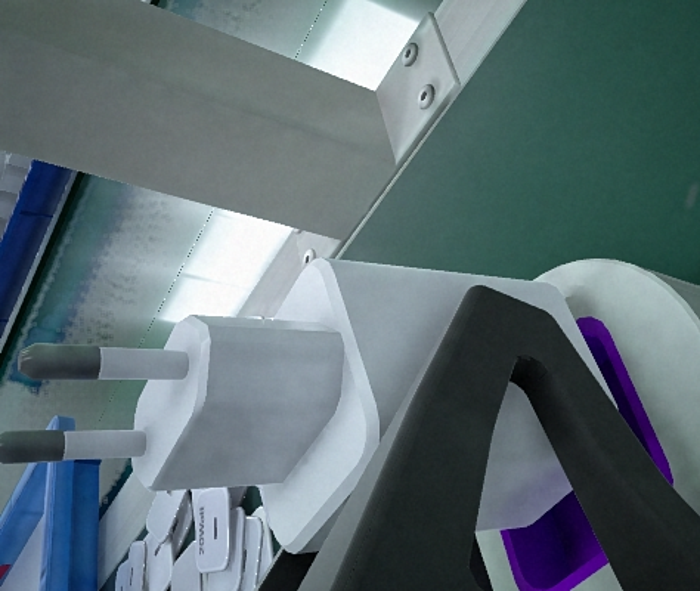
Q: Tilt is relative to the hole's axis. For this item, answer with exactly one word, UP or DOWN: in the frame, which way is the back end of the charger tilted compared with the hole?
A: DOWN
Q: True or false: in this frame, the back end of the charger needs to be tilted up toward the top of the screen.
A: True
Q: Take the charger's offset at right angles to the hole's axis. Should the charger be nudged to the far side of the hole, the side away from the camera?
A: No
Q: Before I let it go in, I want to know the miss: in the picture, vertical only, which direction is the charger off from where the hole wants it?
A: Up
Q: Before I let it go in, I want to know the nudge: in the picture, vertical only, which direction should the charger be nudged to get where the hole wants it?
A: Down
